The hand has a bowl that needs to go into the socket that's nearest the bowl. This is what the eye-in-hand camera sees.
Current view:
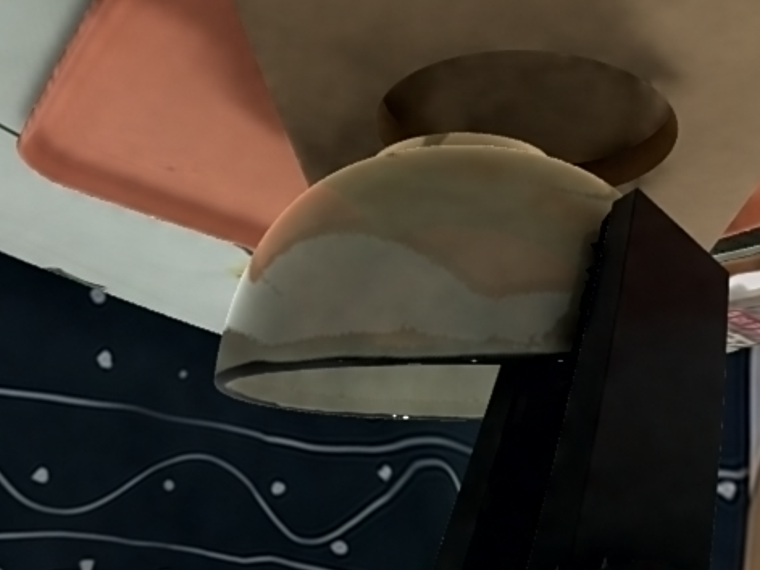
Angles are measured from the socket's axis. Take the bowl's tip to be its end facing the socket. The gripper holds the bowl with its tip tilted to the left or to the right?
The tip is tilted to the left.
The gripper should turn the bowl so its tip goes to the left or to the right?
So the tip goes to the right.
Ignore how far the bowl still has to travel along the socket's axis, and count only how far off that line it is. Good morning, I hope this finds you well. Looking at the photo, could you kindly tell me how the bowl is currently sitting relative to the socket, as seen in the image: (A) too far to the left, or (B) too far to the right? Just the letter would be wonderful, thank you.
A
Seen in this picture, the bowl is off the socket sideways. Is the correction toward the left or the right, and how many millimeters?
Toward the right, 15.9 mm
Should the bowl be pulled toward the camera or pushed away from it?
pulled
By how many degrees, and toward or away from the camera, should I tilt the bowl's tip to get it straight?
4 degrees, away from the camera.
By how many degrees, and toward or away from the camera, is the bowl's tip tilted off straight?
4 degrees, toward the camera.
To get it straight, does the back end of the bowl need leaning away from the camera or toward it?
Toward the camera
